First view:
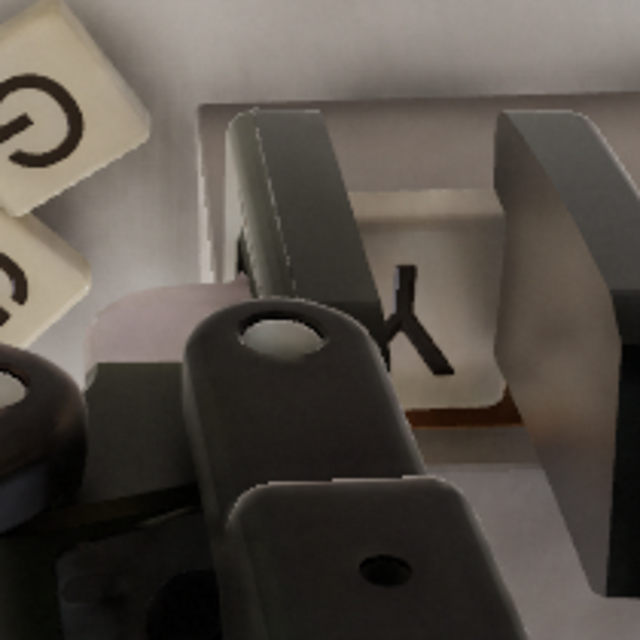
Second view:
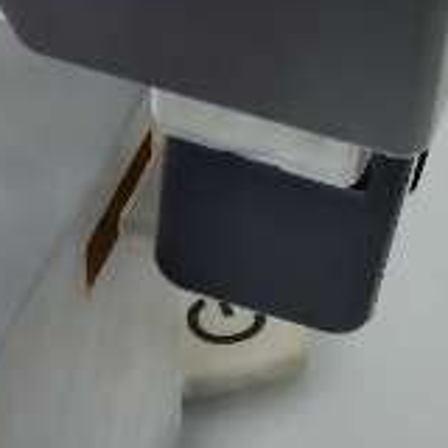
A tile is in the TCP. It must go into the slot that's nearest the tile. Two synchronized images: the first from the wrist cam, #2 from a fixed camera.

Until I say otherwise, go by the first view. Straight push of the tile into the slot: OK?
No. Swing the tile's rear end 3° left, pivoting on its leading end. Turn it 5° clockwise, as seen from its rear end. Shift the tile 4.0 mm right and 1.8 mm farther from the camera. Then slide it straight in.
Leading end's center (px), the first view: [386, 398]
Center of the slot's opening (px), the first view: [435, 405]
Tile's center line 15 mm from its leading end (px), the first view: [397, 248]
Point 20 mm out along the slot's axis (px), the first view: [439, 200]
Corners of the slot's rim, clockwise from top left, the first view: [311, 386], [549, 381], [564, 424], [317, 429]
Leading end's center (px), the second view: [148, 175]
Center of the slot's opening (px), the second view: [121, 206]
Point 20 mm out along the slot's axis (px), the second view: [309, 240]
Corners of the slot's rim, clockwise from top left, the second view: [151, 125], [152, 168], [88, 293], [84, 249]
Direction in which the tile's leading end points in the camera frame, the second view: [-0.96, -0.17, 0.20]
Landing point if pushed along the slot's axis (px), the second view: [133, 172]
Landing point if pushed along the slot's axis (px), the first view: [386, 414]
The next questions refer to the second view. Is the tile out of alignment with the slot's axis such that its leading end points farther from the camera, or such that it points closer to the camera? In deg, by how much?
Farther, 3°
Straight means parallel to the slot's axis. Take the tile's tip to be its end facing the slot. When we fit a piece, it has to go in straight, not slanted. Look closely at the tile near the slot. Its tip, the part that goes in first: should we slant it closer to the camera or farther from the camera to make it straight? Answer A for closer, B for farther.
A
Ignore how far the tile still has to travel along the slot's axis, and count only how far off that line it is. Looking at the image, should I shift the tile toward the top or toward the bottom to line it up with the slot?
Shift it toward the bottom of the image.
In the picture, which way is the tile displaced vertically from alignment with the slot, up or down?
Up
